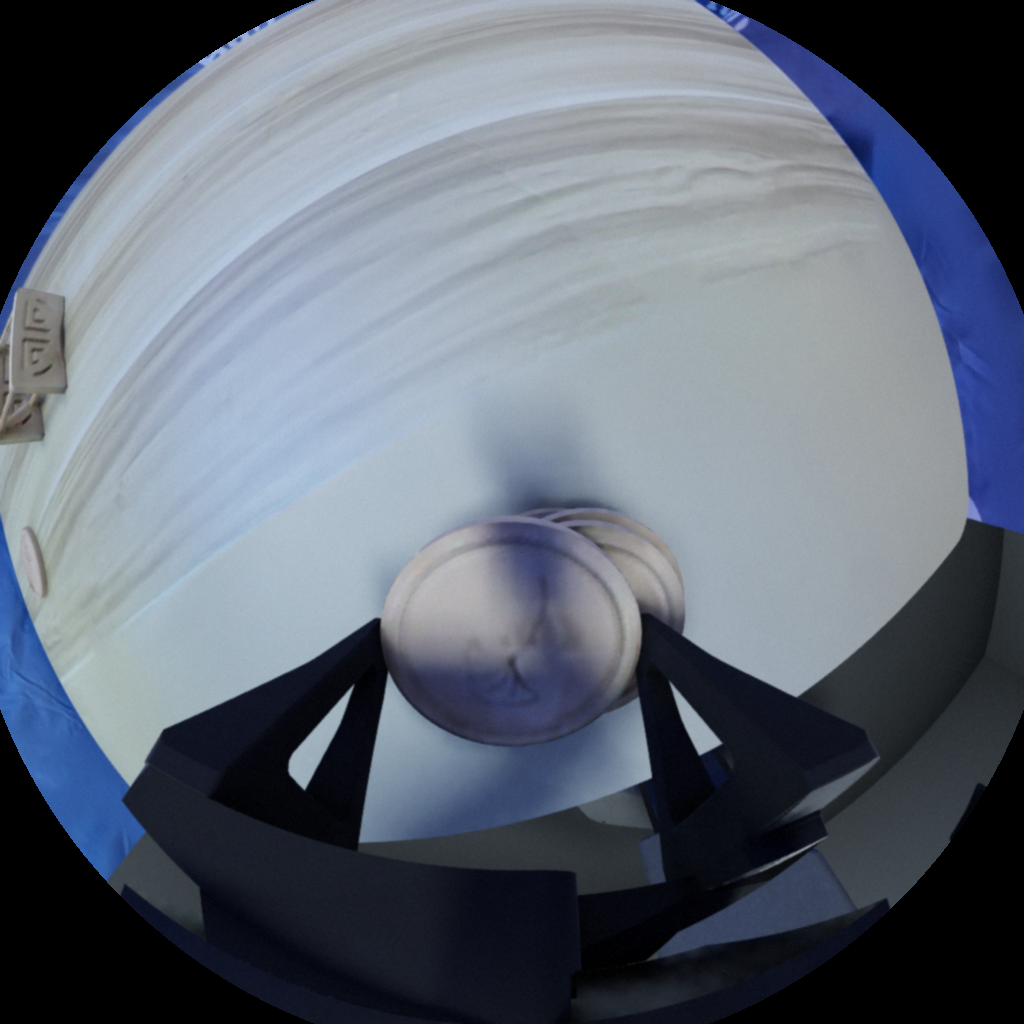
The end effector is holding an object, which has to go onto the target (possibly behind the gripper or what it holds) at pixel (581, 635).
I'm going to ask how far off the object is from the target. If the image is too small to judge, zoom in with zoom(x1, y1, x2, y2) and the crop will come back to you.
zoom(220, 360, 790, 930)
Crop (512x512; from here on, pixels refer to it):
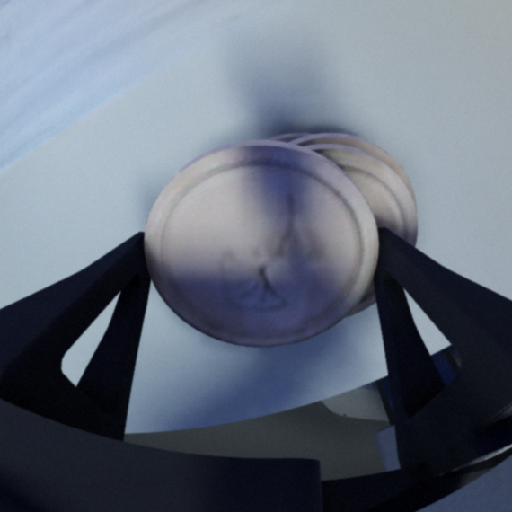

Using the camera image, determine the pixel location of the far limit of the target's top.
[334, 322]

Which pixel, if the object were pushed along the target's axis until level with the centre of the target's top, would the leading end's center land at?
[261, 237]

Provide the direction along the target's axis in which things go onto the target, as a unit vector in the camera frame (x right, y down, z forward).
[0.00, -0.17, 0.99]

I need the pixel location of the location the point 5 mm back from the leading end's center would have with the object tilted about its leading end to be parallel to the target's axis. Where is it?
[261, 258]

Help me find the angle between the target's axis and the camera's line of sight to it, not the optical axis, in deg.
30

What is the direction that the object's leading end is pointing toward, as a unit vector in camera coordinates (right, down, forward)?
[0.01, -0.17, 0.99]

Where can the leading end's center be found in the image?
[261, 251]

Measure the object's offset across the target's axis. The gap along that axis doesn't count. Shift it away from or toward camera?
Away

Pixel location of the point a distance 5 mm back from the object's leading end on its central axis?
[261, 258]

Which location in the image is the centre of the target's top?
[324, 247]

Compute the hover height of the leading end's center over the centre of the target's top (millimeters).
10.8

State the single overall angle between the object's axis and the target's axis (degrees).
1
